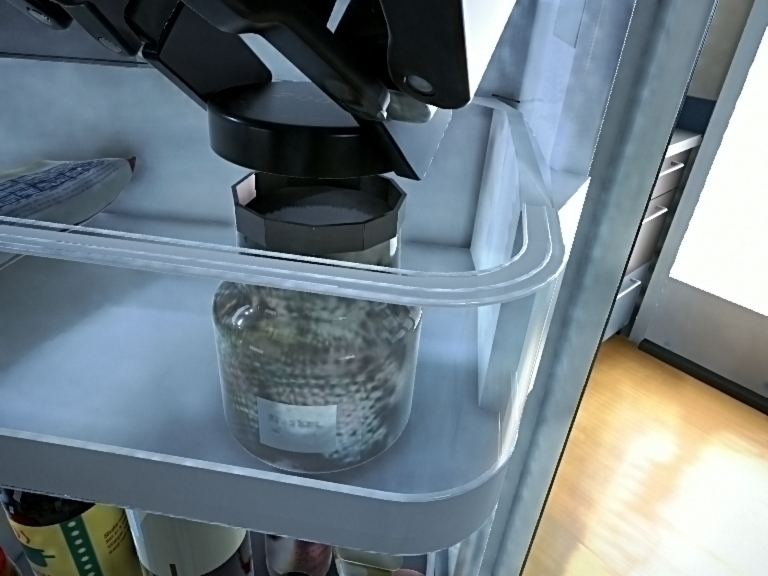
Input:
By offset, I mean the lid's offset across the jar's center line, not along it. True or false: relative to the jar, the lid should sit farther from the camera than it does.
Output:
True
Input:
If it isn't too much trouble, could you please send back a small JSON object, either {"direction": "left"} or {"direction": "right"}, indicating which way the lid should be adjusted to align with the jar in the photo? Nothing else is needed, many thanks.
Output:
{"direction": "right"}
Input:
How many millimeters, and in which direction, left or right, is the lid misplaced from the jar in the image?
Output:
0.7 mm, left
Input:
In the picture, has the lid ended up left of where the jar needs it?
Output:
Yes
